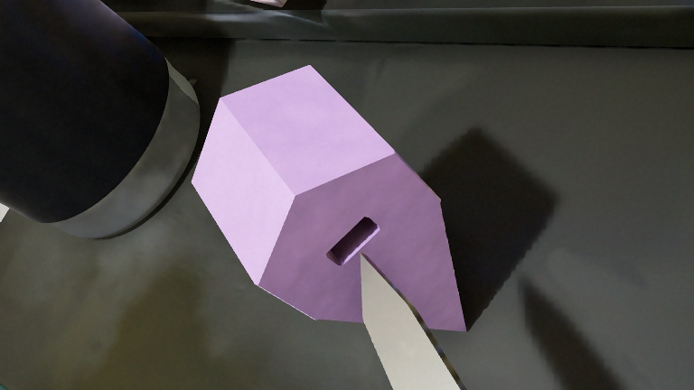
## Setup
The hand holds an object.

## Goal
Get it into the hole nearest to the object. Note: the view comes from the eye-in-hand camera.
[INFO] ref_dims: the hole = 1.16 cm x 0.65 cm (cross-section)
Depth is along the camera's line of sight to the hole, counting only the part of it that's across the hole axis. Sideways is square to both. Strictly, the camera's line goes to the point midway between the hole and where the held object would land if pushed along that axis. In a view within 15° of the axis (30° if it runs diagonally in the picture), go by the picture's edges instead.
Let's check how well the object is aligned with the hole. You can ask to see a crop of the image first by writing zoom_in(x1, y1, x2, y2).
zoom_in(260, 140, 500, 380)
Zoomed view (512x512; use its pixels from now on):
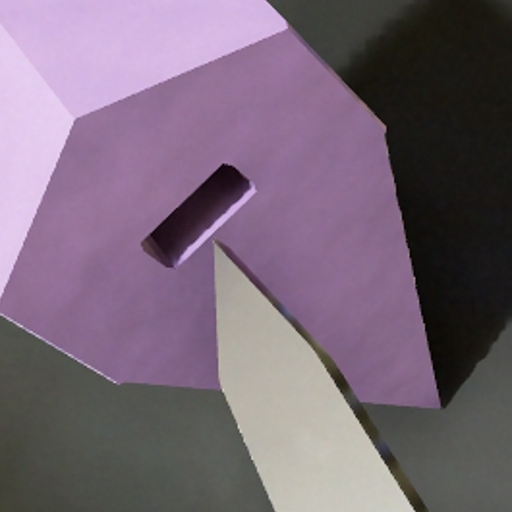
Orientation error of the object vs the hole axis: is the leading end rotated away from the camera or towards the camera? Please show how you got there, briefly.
If it were straight, the object would be seen about 53° from end-on
It's seen about 56° from end-on
Its tail end leans 56 - 53 = 3° away from the camera, so its leading end points towards the camera
So: towards
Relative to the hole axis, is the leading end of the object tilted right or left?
right
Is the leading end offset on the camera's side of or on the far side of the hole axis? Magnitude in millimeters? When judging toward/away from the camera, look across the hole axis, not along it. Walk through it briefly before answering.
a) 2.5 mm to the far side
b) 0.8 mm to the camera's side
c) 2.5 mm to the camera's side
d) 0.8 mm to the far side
Leading end at (220, 242), hole at (198, 217)
Gap along the axis ≈ 5.9 mm
Pushed straight in, it lands at (189, 203)
Its miss has a component of 16.7 px towards the camera
Scale that way ≈ 6.68 px/mm
Offset = 16.7 / 6.68 = 2.5 mm
So: c
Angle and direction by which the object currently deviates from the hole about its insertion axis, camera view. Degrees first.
3° counterclockwise
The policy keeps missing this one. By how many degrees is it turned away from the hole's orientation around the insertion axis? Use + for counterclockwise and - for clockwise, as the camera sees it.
3°
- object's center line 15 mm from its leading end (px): (277, 375)
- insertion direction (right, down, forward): [-0.48, -0.57, 0.66]
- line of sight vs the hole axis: 51°
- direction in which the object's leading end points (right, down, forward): [-0.31, -0.71, 0.63]
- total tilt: 13°
